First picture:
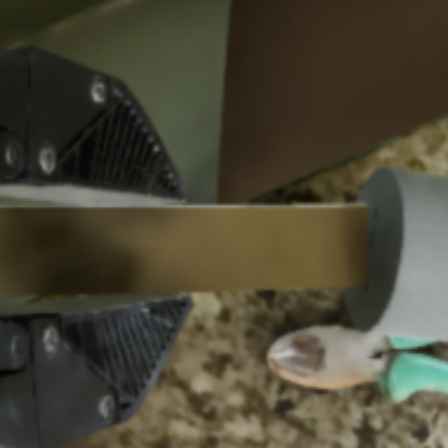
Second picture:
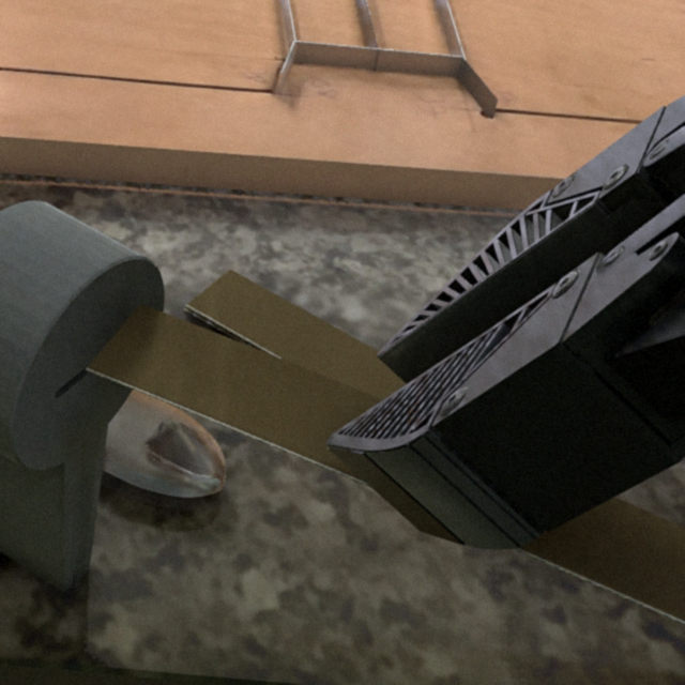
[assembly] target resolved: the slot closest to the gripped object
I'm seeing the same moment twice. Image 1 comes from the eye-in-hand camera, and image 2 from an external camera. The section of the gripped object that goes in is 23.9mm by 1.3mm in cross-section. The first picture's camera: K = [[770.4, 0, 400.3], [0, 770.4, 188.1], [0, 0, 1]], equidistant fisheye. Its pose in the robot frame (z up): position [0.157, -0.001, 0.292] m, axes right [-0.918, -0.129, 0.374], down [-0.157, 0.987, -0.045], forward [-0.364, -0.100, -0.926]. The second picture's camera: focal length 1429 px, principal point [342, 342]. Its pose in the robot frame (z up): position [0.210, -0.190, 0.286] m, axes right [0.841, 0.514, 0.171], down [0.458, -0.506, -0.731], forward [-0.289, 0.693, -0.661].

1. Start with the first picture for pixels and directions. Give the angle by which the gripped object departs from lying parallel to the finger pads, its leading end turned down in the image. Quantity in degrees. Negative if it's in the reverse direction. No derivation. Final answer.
0

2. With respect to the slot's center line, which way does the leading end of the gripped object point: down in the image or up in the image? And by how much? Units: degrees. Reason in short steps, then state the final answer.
Leading end at [368, 245]
50 mm back along its center line: [196, 248]
If it were straight, that would be at [198, 219]
The difference has a component of 28.7 px down in the image
At about 3.65 px/mm, that's 28.7 / 3.65 = 7.9 mm
Its tail end leans asin(7.9 / 50) = 9° that way, so its leading end points up in the image
So: 9 degrees up

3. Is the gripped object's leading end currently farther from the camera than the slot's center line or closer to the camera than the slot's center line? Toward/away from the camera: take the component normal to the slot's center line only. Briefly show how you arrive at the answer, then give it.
The first picture: leading end at [368, 245], slot at [370, 249]
The second picture: leading end at [114, 336], slot at [92, 365]
Let g be the gap along the axis, d the offset away from the first picture's camera, and s the offset downward in the first picture
s ≈ -1.1 mm
In the first picture it looks 0.9 mm out along the axis: 0.94 g + 0.34 d = 0.9
In the second picture it looks -7.5 mm across the axis (down is positive): 0.66 d - 0.75 s = -7.5
Solving: g = 5.5 mm, d = -12.6 mm
So: Closer
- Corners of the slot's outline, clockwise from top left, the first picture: [374, 209], [377, 209], [366, 289], [364, 289]
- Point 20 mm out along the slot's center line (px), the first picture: [308, 240]
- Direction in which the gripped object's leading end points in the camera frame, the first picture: [0.93, 0.00, 0.37]
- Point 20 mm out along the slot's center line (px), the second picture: [167, 408]
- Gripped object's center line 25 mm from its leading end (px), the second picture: [221, 381]
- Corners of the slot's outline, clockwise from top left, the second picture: [55, 391], [128, 331], [128, 340], [55, 400]
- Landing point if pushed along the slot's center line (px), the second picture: [93, 324]
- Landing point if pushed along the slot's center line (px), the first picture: [385, 247]
